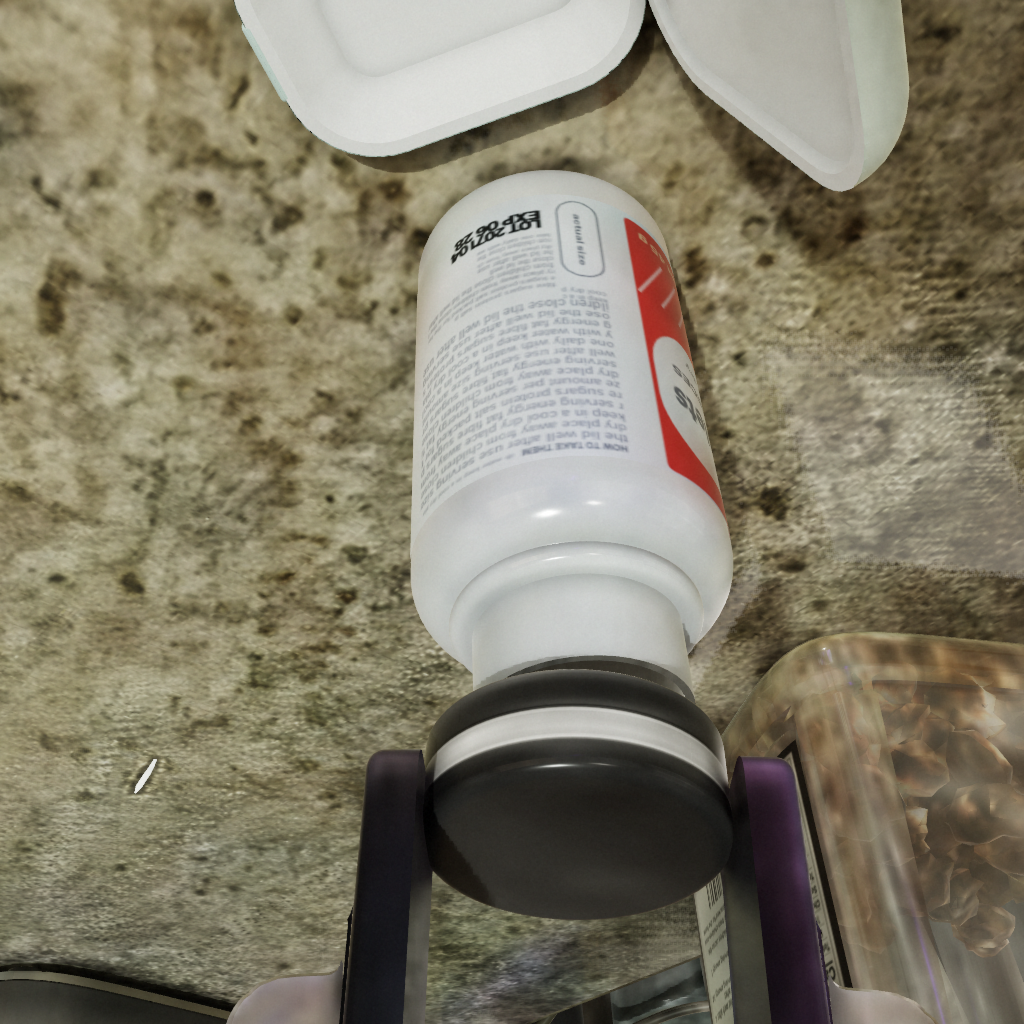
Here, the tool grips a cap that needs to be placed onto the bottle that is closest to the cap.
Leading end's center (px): (573, 756)
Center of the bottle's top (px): (584, 718)
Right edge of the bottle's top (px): (696, 709)
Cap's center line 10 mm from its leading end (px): (574, 823)
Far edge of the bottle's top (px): (588, 772)
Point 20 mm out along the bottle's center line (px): (596, 851)

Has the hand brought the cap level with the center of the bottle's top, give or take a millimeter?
No
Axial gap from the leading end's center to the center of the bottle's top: 8 mm
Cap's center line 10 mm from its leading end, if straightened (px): (579, 825)
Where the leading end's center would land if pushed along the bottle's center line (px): (569, 704)

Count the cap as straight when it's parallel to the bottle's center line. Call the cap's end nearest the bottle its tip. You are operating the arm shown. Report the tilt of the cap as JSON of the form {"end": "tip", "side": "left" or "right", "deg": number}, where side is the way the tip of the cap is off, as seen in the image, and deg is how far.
{"end": "tip", "side": "right", "deg": 4}

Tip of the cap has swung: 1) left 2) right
2

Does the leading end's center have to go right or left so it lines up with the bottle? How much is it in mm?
2 mm right

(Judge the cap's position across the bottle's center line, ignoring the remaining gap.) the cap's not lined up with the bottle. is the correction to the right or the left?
to the right

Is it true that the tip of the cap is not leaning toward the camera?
Yes

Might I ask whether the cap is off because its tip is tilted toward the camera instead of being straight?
No

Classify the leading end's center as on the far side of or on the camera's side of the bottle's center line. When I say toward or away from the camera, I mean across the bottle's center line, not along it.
Camera's side
